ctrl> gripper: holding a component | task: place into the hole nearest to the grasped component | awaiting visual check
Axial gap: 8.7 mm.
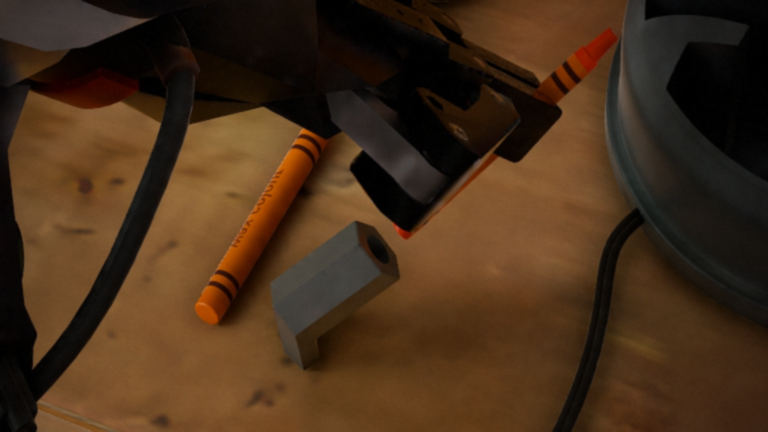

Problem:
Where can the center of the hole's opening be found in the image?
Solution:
(378, 249)
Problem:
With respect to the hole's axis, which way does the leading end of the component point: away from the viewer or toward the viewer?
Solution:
Toward
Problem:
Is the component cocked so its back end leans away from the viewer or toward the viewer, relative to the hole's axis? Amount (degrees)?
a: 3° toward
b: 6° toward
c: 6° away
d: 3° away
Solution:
c
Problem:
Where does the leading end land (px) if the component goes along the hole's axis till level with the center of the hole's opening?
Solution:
(377, 247)
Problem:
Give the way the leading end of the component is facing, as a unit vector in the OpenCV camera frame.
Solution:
[-0.71, 0.66, 0.23]
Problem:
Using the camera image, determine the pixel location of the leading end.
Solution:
(399, 231)
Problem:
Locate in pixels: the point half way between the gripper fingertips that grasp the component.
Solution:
(526, 119)
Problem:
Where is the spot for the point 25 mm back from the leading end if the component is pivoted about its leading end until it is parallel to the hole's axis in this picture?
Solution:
(464, 184)
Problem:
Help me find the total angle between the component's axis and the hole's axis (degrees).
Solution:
9
